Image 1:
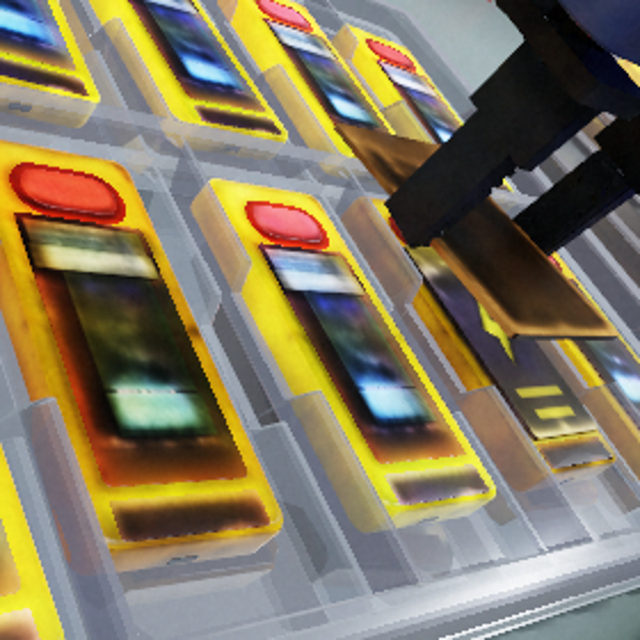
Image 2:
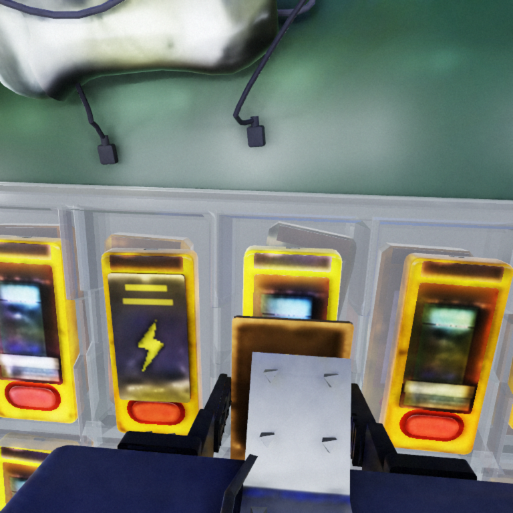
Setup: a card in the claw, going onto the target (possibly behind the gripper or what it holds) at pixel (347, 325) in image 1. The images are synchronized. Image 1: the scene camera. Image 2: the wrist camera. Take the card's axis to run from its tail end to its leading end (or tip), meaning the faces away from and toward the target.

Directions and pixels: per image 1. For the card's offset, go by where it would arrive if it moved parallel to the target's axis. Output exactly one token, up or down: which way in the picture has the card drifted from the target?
down
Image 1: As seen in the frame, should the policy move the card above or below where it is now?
Above
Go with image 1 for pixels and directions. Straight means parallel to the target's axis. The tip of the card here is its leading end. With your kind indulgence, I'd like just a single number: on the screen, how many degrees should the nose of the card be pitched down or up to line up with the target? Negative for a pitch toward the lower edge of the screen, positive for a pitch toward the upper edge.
+6°
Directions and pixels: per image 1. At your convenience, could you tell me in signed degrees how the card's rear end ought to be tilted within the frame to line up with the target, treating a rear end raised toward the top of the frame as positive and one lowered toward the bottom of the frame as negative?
-6°
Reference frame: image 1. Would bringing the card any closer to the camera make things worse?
Yes
